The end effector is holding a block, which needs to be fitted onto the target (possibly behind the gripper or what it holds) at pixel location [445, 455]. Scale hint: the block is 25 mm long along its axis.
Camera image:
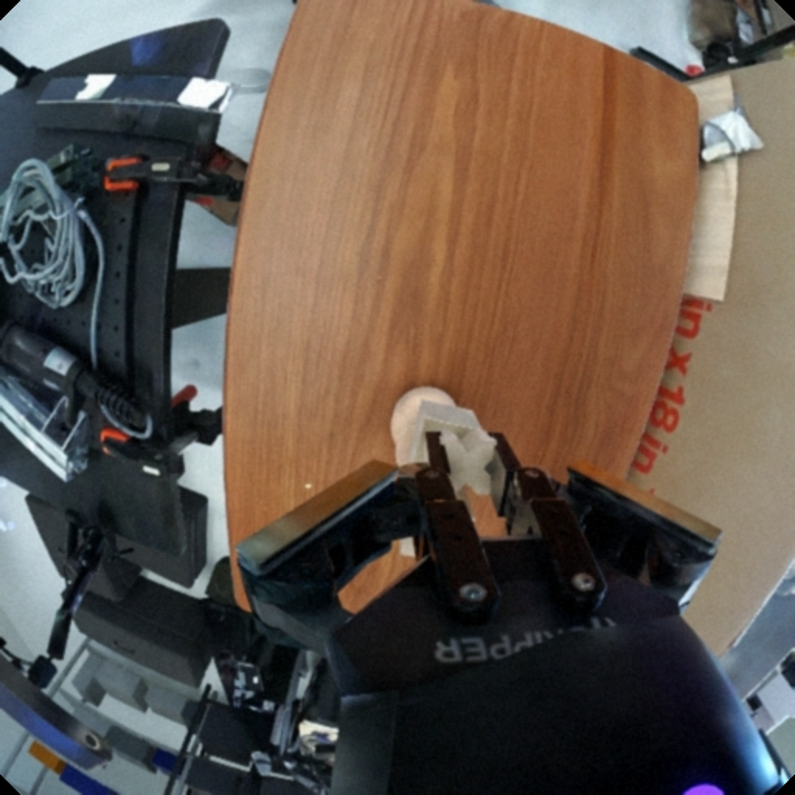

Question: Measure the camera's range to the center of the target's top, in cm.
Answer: 18.6 cm
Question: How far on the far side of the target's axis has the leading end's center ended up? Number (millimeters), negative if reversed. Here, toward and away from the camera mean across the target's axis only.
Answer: -1.0
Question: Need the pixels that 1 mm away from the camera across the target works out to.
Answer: 1.8
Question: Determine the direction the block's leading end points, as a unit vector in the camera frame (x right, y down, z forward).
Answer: [0.01, -0.09, 1.00]
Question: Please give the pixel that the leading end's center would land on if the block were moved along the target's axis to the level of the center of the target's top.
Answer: (457, 450)
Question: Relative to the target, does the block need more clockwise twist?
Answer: Yes.
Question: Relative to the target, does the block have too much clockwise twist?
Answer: No.
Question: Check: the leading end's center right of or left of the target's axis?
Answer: Right
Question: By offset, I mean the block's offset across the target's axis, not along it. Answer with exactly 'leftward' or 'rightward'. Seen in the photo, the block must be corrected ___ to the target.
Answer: leftward
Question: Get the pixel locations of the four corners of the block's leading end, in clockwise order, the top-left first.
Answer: (435, 429), (484, 430), (481, 478), (432, 477)
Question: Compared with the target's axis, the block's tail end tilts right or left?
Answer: Right
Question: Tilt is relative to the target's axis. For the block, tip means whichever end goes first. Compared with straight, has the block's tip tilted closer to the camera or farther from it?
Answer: Farther from the camera.
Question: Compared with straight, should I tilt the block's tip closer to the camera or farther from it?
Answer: Closer to the camera.
